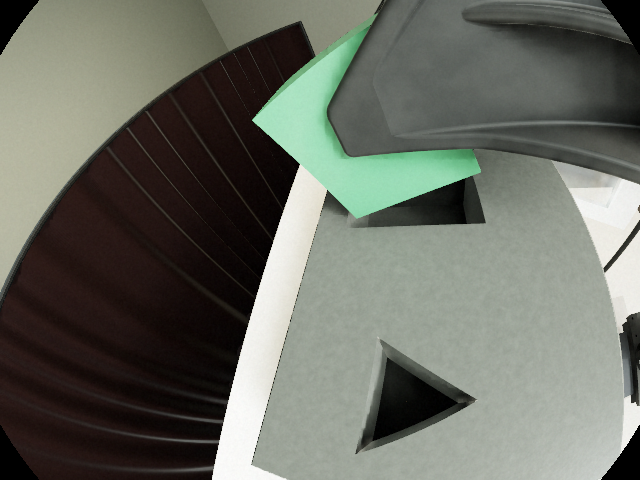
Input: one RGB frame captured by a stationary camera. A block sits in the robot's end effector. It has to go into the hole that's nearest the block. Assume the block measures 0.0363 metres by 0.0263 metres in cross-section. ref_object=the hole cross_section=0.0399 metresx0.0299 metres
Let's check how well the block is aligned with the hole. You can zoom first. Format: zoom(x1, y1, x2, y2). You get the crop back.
zoom(300, 0, 600, 300)
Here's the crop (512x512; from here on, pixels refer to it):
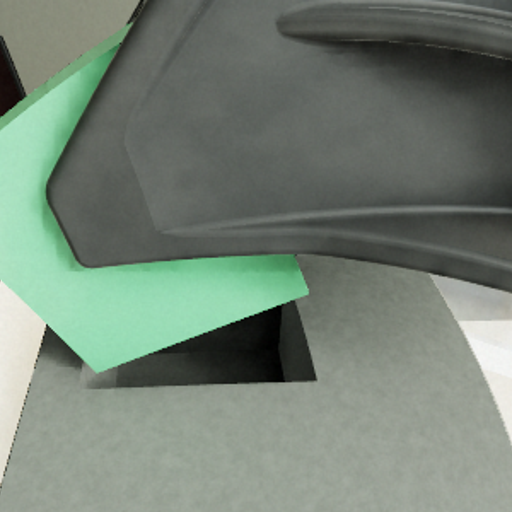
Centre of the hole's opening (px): [194, 321]
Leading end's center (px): [190, 282]
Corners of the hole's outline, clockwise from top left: [98, 282], [284, 268], [317, 381], [77, 389]
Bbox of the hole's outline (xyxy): [77, 268, 317, 389]
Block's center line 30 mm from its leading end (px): [81, 138]
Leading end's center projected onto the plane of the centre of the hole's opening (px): [195, 320]
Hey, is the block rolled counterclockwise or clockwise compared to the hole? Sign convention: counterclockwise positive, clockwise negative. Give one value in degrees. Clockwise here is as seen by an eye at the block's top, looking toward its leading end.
+0.4
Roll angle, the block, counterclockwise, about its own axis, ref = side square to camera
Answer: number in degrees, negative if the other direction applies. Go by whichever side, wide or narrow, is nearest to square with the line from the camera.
-17.2
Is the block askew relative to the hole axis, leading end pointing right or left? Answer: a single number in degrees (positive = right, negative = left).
+22.7
